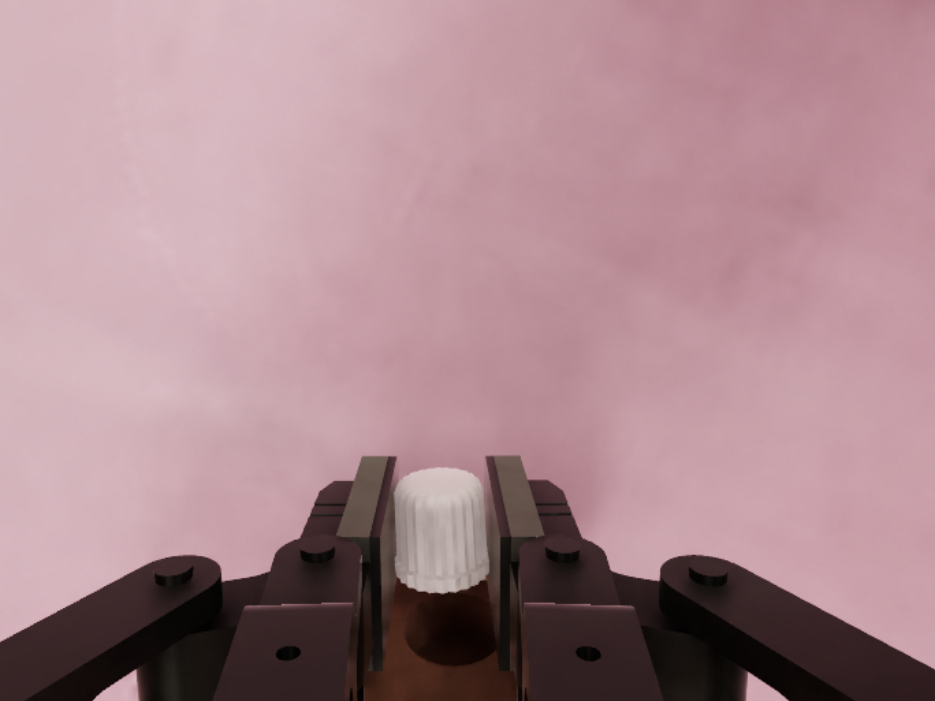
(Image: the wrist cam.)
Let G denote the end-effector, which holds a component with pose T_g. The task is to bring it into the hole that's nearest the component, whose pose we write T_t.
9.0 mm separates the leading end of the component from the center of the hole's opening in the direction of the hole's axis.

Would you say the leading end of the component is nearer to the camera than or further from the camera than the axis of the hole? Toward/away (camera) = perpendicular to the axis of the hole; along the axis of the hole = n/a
further
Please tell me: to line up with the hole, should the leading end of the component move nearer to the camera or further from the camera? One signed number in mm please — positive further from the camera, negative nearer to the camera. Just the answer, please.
-5
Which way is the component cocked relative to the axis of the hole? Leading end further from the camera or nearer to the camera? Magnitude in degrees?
9.7° nearer
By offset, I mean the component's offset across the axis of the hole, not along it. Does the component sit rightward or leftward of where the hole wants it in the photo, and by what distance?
Leftward, 2 mm
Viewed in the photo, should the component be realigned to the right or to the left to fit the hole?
Right
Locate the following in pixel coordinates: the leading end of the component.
(442, 568)
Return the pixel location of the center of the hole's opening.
(454, 627)
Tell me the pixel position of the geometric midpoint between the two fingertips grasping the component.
(441, 518)
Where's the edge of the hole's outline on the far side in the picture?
(452, 593)
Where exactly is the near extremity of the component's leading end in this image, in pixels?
(443, 594)
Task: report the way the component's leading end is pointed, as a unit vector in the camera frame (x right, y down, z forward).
[0.05, 0.98, 0.18]
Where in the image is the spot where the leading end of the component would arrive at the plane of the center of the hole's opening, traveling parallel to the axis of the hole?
(444, 608)
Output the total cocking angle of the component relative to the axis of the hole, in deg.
9.7
